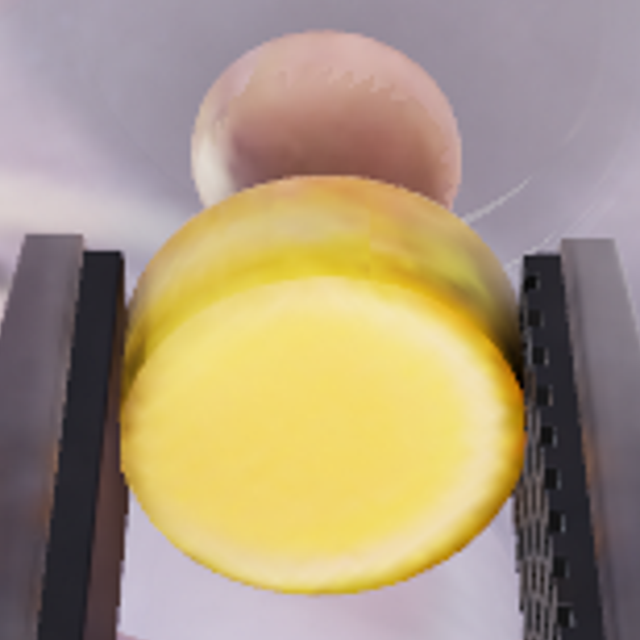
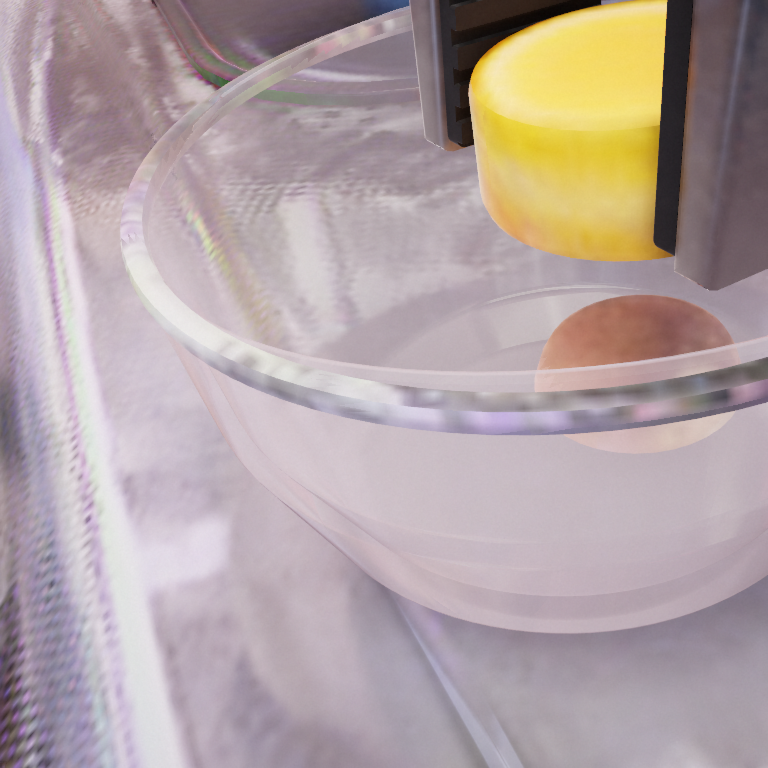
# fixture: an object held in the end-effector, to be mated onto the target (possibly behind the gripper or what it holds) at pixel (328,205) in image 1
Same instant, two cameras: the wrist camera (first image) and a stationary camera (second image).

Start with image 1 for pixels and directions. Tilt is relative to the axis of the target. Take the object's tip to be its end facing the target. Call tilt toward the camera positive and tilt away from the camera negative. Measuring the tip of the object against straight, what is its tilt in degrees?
-3°
